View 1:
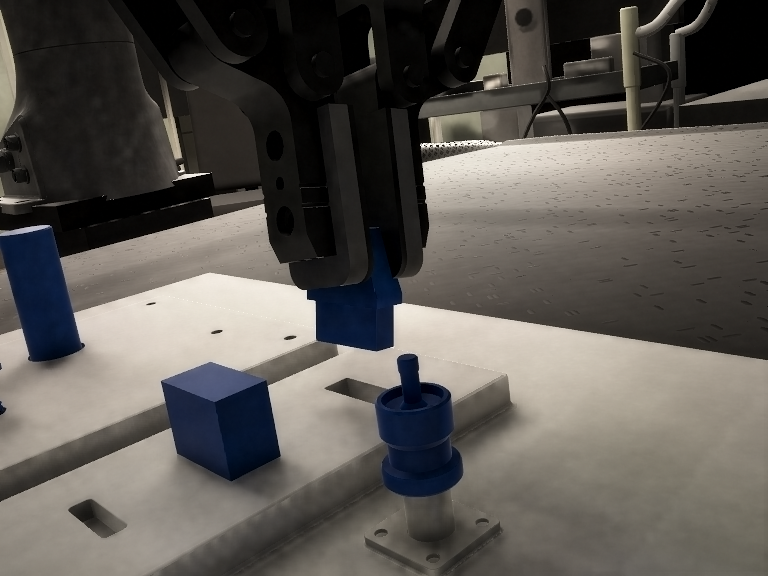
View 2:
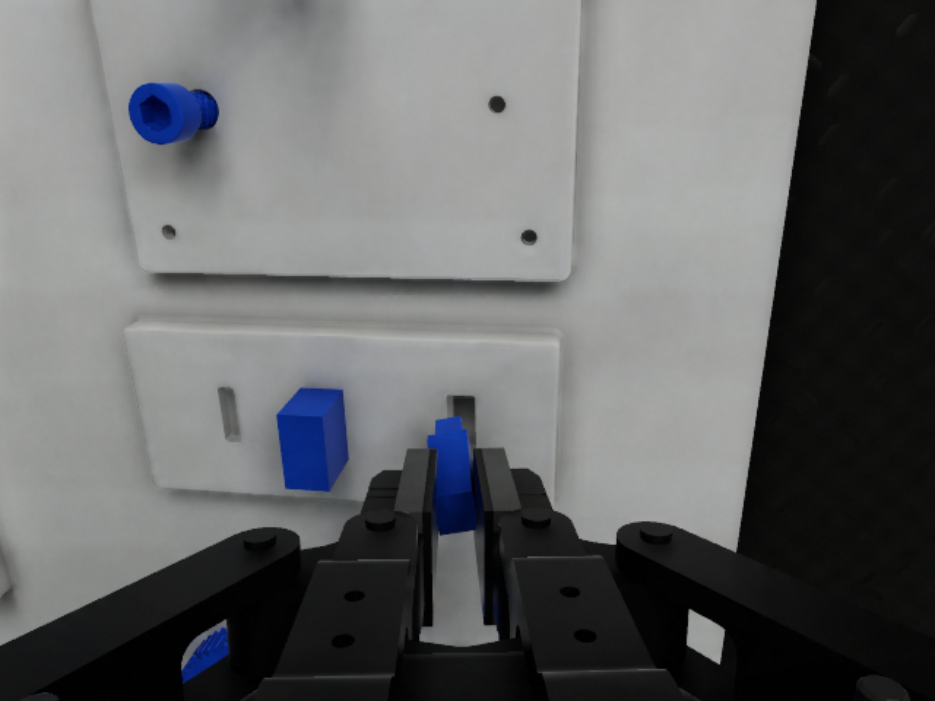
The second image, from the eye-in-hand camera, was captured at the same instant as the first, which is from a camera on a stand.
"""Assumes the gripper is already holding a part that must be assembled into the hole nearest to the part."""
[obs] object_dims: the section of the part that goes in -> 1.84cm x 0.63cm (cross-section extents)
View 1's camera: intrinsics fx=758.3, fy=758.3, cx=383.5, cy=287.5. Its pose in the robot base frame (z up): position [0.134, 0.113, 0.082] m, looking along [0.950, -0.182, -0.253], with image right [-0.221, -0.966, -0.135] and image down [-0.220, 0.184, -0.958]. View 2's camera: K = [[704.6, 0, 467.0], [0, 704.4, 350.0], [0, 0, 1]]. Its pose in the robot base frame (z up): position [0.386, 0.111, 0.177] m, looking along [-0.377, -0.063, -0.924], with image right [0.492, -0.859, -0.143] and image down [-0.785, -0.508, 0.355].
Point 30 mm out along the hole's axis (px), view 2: x=441, y=491

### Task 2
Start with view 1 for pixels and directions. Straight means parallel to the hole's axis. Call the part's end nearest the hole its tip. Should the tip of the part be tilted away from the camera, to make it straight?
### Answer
Yes

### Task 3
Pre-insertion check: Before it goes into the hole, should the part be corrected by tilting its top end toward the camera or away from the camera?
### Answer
Its top end should be tilted 5.5° toward the camera.
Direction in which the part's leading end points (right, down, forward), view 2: [-0.03, -0.37, 0.93]

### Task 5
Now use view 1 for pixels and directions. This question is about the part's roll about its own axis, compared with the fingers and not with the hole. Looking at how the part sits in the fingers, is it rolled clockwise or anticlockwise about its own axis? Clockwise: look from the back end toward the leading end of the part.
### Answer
Anticlockwise
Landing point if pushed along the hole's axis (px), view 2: x=461, y=429
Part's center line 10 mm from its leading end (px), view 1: x=353, y=300
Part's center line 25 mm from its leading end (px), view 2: x=455, y=509
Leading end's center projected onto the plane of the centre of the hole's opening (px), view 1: x=361, y=390

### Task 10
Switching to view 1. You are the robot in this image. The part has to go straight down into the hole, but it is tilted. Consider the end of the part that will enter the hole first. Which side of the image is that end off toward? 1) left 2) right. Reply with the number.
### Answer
1
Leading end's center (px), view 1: x=354, y=343
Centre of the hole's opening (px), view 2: x=461, y=429
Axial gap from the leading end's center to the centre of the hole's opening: 11.6 mm
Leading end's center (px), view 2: x=454, y=450

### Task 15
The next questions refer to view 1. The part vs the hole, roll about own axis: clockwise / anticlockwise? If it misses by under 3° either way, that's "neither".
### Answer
Anticlockwise
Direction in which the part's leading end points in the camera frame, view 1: [0.00, 0.99, 0.15]
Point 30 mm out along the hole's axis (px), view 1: x=342, y=266

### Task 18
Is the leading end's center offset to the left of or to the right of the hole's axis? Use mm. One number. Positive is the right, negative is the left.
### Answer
0.0
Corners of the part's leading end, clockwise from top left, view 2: x=435, y=420, x=460, y=415, x=473, y=480, x=448, y=484
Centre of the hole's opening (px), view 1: x=361, y=390

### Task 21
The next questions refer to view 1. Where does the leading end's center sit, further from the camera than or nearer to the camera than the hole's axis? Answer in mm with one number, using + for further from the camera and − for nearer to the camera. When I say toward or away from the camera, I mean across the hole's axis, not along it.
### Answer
0.2
